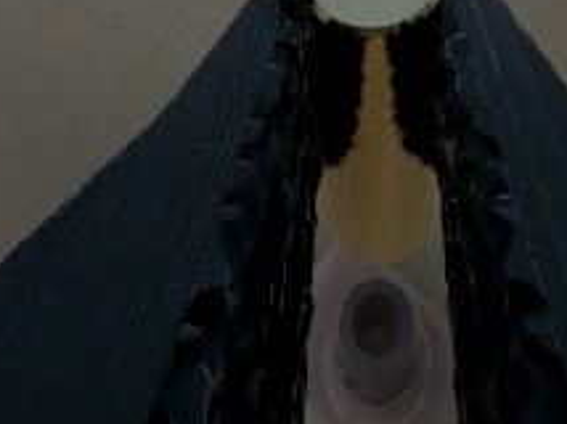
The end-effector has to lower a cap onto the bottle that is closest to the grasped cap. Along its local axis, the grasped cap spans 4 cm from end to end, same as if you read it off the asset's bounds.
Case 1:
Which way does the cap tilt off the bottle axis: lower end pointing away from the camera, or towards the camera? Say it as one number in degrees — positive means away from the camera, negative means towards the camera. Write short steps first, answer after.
If it were straight, the cap would be seen about 27° from end-on
It's seen about 28° from end-on
Its rear end leans 28 - 27 = 1° away from the camera, so its lower end points towards the camera
So: -1
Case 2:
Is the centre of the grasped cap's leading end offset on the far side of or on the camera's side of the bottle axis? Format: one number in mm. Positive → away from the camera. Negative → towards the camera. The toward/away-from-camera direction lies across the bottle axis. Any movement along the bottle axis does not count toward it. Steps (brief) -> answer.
Lower end at [381, 189], bottle at [376, 323]
Gap along the axis ≈ 18.2 mm
Pushed straight on, it lands at [381, 263]
Its miss has a component of 60.7 px away from the camera
Scale that way ≈ 8.99 px/mm
Offset = 60.7 / 8.99 = 6.8 mm
So: 6.8
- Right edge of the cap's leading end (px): [444, 187]
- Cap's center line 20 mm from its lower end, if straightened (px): [380, 92]
